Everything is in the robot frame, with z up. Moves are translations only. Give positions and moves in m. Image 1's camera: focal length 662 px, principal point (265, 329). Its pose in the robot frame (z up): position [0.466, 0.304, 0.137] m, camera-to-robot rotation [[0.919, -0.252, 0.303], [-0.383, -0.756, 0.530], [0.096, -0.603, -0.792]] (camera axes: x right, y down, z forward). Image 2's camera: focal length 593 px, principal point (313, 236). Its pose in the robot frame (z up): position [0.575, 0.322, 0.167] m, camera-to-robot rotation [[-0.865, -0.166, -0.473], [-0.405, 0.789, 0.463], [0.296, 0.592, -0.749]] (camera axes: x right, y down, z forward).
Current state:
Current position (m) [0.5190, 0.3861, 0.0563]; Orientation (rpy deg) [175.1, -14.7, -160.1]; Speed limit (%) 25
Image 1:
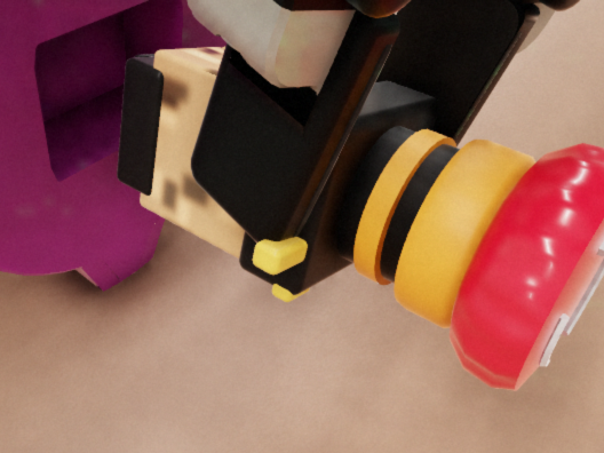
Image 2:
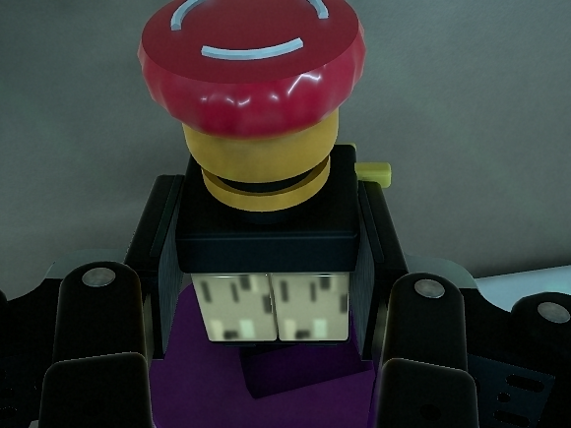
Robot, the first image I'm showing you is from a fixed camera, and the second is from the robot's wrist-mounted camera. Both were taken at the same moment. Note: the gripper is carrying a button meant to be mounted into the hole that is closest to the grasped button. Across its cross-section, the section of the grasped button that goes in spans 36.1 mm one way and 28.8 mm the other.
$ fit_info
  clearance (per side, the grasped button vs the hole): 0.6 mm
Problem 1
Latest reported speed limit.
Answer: 25%
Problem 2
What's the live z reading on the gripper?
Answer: 0.0563
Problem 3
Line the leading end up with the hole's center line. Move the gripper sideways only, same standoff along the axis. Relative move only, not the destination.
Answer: [-0.0045, -0.0023, 0.0010]
